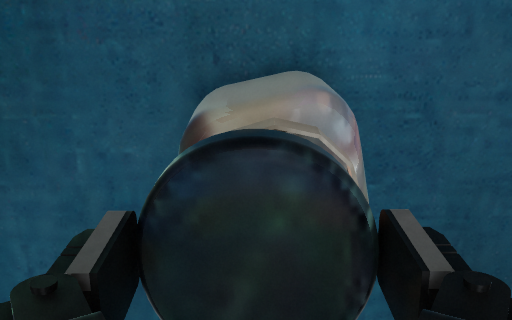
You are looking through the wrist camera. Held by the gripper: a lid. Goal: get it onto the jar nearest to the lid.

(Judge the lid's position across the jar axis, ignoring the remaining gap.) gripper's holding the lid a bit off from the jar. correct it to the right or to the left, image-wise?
to the right

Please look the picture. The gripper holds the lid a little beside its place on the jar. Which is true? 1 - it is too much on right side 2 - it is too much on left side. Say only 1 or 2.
2

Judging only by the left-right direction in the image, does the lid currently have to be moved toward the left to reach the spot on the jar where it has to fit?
No

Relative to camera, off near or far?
Near

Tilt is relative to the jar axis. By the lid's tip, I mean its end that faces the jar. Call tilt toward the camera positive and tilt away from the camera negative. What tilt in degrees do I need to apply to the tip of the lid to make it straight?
+1.7°

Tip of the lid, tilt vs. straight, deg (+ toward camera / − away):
-1.7°

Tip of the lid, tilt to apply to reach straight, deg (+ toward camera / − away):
1.7°
